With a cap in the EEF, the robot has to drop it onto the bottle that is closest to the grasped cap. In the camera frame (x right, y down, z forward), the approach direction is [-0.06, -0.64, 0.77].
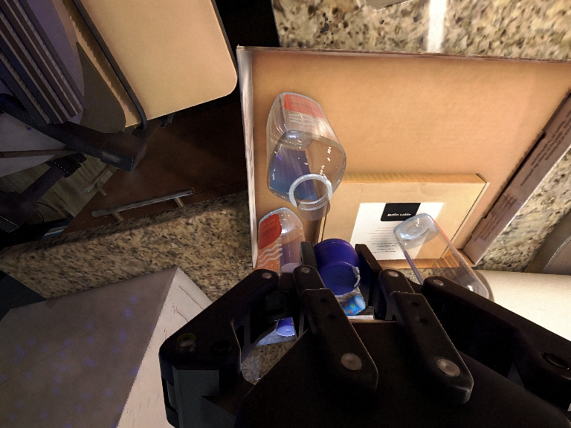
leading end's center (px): (332, 255)
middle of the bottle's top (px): (314, 208)
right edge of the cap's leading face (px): (355, 251)
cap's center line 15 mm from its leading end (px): (335, 272)
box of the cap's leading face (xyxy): [309, 237, 355, 272]
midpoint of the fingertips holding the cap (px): (331, 255)
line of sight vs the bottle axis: 40°
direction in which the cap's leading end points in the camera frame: [0.00, -0.52, 0.85]
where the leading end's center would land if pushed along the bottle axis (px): (323, 223)
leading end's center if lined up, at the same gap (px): (321, 241)
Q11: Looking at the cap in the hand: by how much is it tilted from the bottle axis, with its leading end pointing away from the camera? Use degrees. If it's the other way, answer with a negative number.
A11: +9
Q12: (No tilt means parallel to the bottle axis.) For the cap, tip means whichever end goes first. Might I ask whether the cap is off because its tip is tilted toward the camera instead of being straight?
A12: No
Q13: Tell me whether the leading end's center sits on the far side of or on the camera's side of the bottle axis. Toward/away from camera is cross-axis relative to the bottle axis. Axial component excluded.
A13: far side
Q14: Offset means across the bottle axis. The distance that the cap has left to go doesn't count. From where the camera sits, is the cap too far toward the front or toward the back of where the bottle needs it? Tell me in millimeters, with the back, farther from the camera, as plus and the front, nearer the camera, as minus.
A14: +15.7 mm
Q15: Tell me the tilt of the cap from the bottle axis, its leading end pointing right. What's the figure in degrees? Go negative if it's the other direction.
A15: +1
